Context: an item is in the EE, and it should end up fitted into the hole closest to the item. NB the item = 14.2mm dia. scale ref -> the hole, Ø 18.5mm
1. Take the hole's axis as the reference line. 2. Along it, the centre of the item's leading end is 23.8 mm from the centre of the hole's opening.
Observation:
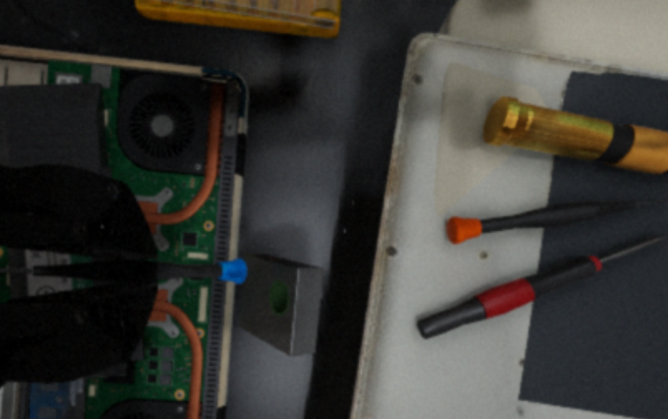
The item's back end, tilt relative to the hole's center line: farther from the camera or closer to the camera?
farther
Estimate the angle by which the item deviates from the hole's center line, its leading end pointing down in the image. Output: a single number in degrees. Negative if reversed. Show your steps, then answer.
Leading end at (242, 271)
50 mm back along its center line: (150, 270)
If it were straight, that would be at (152, 272)
The difference has a component of 1.6 px up in the image
At about 2.03 px/mm, that's 1.6 / 2.03 = 0.8 mm
Its back end leans asin(0.8 / 50) = 1° that way, so its leading end points down in the image
Answer: 1
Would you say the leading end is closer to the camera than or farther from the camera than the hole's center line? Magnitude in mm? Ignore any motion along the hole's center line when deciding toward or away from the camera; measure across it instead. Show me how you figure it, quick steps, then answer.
Leading end at (242, 271), hole at (278, 297)
Gap along the axis ≈ 23.8 mm
Pushed straight in, it lands at (276, 270)
Its miss has a component of 1.1 px farther from the camera
Scale that way ≈ 0.93 px/mm
Offset = 1.1 / 0.93 = 1.2 mm
Answer: farther, 1.2 mm
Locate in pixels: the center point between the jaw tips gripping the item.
(148, 270)
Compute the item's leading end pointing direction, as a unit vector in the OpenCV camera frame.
[0.82, 0.00, 0.57]
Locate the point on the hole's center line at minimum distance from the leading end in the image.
(244, 300)
